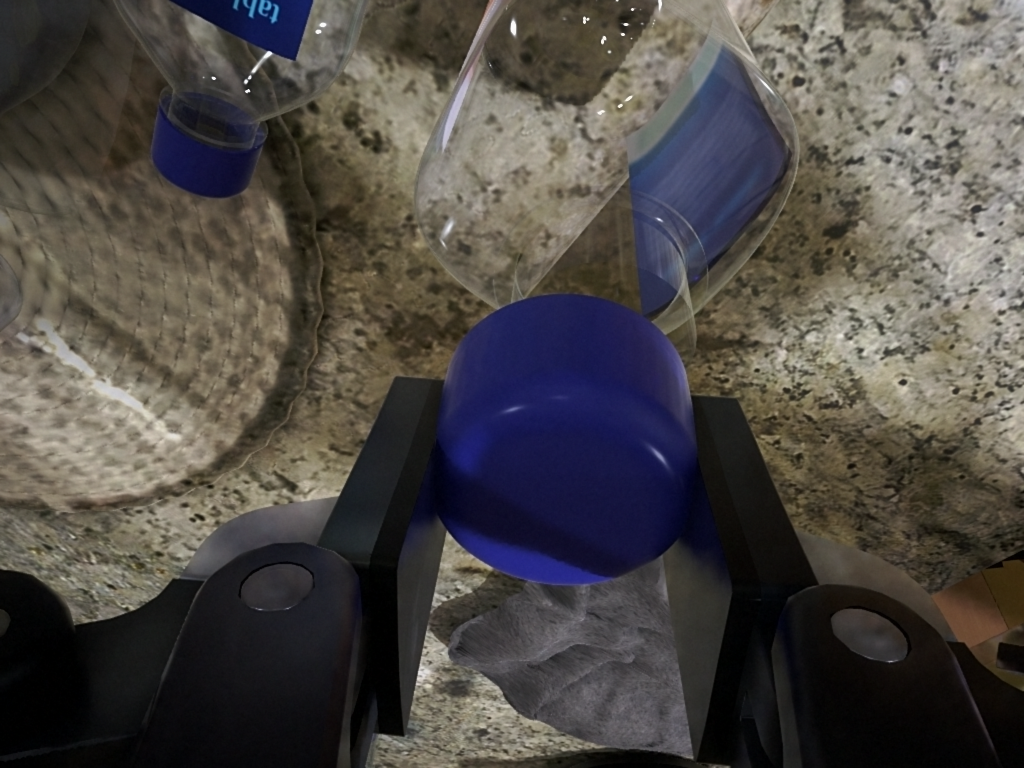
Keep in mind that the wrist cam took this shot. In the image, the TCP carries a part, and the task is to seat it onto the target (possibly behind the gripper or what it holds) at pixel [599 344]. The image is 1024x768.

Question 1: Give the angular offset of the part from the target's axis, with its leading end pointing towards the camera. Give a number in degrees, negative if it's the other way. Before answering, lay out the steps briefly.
If it were straight, the part would be seen about 41° from end-on
It's seen about 37° from end-on
Its back end leans 41 - 37 = 4° towards the camera, so its leading end points away from the camera
So: -4
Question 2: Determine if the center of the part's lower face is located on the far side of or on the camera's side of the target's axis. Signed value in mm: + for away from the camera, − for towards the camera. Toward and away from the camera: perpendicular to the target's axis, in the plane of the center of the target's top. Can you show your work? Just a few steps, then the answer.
Leading end at (565,398), target at (599,344)
Gap along the axis ≈ 7.8 mm
Pushed straight on, it lands at (566,361)
Its miss has a component of 17.3 px away from the camera
Scale that way ≈ 5.85 px/mm
Offset = 17.3 / 5.85 = 3.0 mm
So: 3.0
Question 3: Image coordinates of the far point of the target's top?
(597,415)
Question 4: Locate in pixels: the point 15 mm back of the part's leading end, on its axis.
(562,477)
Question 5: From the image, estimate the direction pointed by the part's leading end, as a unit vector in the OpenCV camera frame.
[0.08, -0.59, 0.81]
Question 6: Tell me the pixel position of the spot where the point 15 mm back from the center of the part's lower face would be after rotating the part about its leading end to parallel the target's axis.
(561,484)
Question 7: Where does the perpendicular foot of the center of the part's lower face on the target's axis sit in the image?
(600,381)
